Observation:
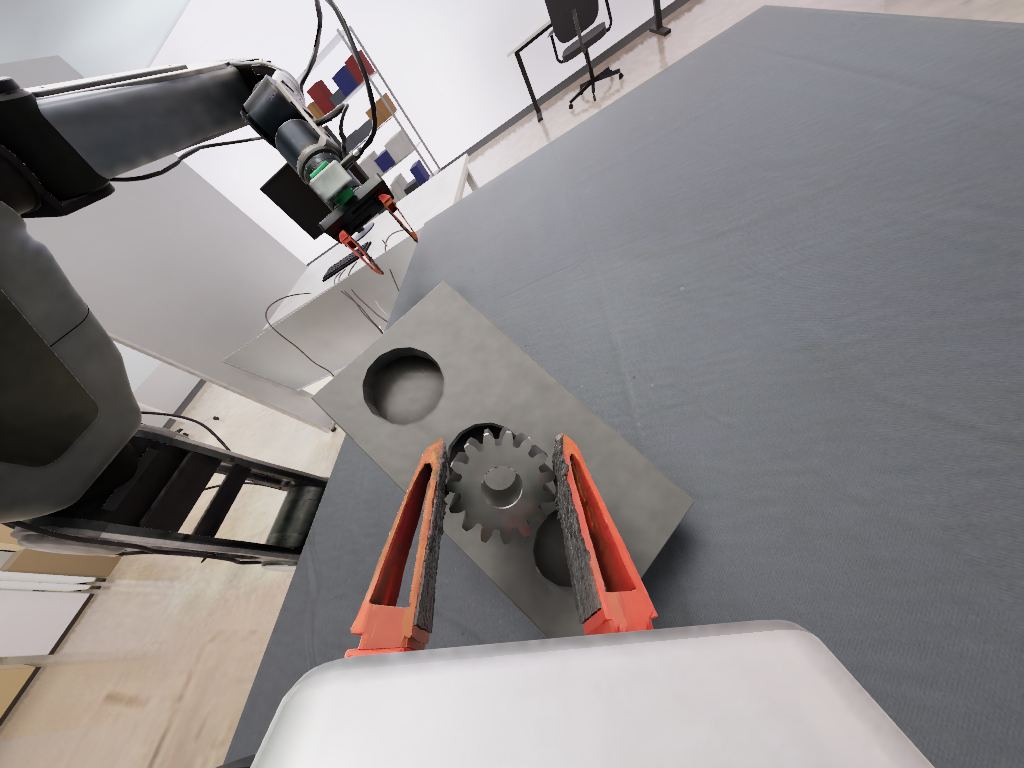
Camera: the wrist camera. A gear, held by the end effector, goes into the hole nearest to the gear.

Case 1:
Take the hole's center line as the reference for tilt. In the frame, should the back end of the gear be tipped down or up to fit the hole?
up
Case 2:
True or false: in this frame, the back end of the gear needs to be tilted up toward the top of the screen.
True
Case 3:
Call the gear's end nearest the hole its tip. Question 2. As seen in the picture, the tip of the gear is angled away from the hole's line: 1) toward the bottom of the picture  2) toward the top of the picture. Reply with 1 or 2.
2
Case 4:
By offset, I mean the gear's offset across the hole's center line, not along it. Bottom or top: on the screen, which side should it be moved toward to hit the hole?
top
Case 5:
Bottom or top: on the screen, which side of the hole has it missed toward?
bottom
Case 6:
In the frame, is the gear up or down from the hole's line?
It's down from the line in the frame.
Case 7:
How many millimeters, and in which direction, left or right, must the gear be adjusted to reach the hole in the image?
6.6 mm, left
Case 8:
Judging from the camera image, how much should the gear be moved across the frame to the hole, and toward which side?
6.6 mm toward the left
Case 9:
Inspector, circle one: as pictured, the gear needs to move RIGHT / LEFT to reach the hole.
Left
